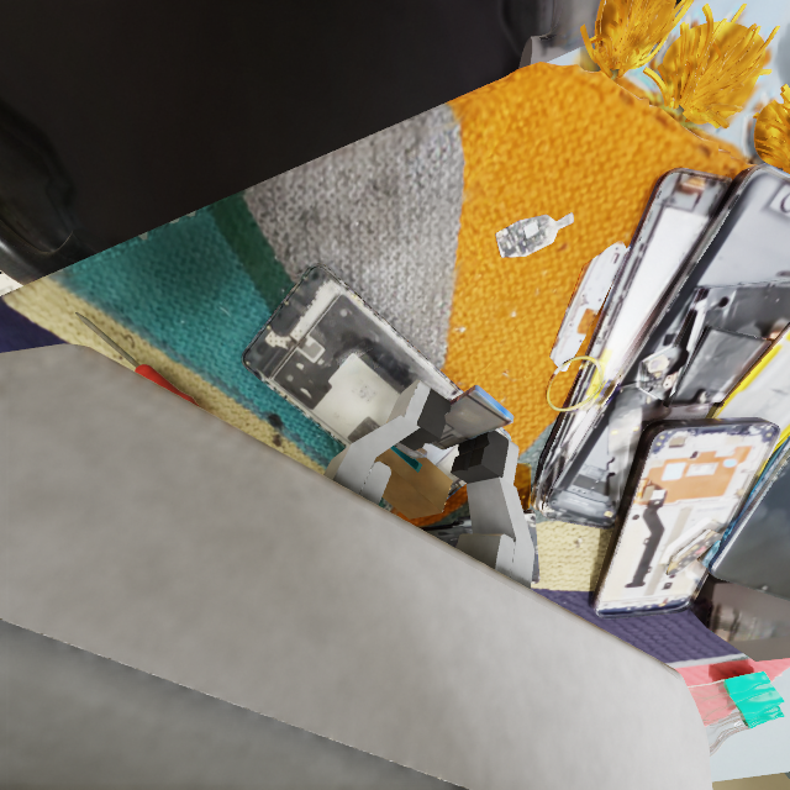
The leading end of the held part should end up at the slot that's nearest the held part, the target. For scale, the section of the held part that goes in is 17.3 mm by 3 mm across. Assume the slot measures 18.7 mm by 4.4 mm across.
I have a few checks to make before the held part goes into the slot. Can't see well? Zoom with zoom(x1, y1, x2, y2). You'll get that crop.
zoom(320, 360, 490, 530)
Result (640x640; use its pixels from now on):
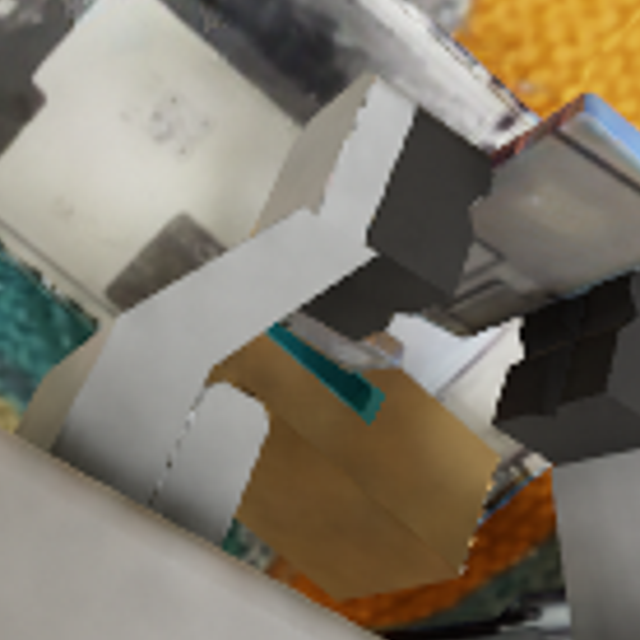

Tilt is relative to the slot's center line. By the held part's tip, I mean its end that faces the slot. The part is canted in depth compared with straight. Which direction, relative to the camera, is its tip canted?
Away from the camera

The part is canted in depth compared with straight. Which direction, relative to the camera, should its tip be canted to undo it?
Toward the camera

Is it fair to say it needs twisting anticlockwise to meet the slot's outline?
No

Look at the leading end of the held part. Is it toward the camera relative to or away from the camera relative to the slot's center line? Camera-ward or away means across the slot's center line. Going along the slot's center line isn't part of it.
Toward

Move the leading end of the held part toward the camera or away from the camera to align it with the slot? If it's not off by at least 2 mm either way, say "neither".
Away

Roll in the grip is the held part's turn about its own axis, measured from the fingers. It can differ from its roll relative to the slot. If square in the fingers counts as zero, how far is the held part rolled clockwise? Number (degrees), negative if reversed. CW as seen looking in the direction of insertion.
1
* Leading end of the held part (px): (311, 338)
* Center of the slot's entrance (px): (319, 359)
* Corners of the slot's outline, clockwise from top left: (276, 303), (373, 389), (362, 414), (263, 327)
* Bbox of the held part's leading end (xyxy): [265, 303, 356, 372]
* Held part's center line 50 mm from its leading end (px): (549, 223)
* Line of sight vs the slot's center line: 40°
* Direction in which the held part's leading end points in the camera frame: [-0.44, 0.37, 0.82]
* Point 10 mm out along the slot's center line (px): (364, 338)
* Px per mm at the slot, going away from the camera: 5.6
